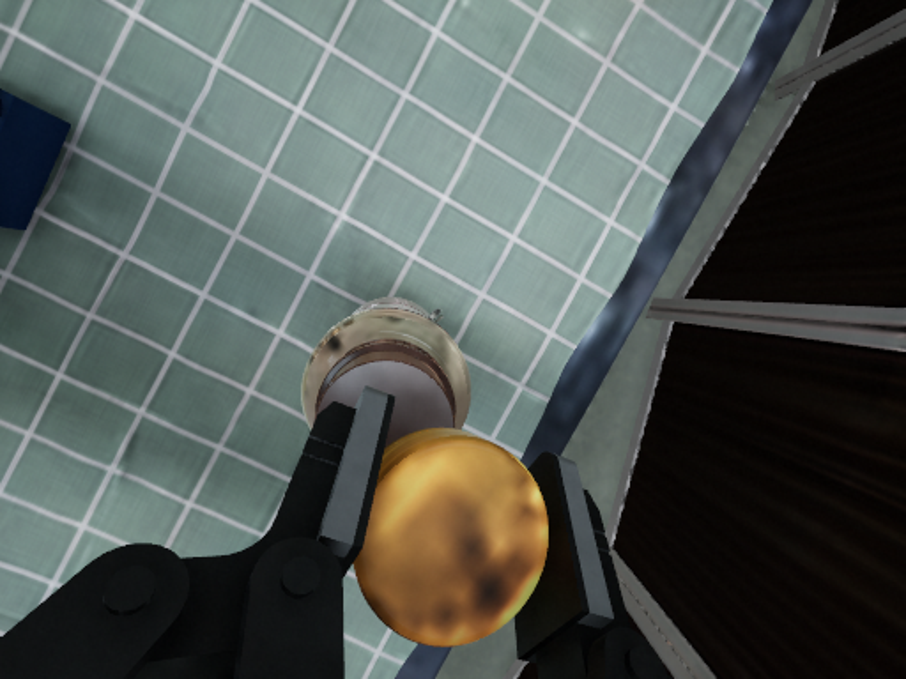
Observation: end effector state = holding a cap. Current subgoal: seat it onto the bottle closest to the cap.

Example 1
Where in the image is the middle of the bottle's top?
(385,428)
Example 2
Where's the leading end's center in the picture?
(438,517)
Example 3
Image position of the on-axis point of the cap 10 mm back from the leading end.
(449,530)
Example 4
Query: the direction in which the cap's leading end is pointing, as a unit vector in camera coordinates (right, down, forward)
[-0.27, 0.09, 0.96]
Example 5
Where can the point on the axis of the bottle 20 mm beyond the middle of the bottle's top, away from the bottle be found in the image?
(382,458)
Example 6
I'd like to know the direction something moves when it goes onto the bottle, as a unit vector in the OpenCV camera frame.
[-0.11, -0.11, 0.99]
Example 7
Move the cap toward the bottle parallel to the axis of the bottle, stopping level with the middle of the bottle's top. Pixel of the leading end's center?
(433,491)
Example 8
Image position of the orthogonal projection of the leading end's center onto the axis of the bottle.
(383,447)
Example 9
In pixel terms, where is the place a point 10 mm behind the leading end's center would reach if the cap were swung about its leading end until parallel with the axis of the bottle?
(441,541)
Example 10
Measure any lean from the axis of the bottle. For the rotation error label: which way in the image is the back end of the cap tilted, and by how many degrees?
Right, 10°
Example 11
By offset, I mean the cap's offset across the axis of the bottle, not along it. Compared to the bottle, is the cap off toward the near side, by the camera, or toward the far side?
Toward the far side, 17.0 mm.
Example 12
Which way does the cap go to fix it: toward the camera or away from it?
Toward the camera, 17.0 mm.
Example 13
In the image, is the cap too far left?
No
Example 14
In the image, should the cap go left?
Yes
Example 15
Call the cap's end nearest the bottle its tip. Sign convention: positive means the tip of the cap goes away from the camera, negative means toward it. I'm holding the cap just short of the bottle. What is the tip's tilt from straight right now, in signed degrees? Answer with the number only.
11
